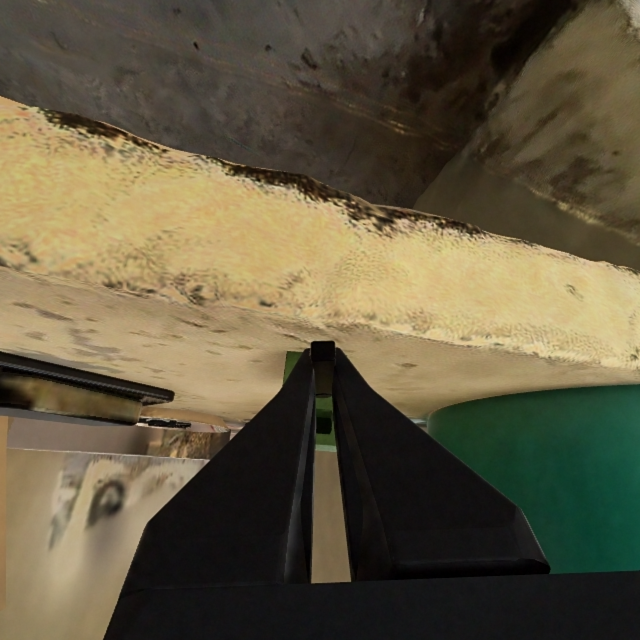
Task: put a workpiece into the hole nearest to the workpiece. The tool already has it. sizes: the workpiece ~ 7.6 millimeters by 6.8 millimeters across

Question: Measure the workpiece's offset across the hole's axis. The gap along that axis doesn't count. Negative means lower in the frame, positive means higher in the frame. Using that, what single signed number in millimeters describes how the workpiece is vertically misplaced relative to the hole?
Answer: +7.7 mm

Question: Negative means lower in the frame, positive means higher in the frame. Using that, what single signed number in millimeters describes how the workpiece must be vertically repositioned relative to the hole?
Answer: -7.7 mm

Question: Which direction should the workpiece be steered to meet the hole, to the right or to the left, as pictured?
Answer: It should be steered to the left.

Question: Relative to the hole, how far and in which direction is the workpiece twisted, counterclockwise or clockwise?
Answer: It's twisted 6.2° counterclockwise.
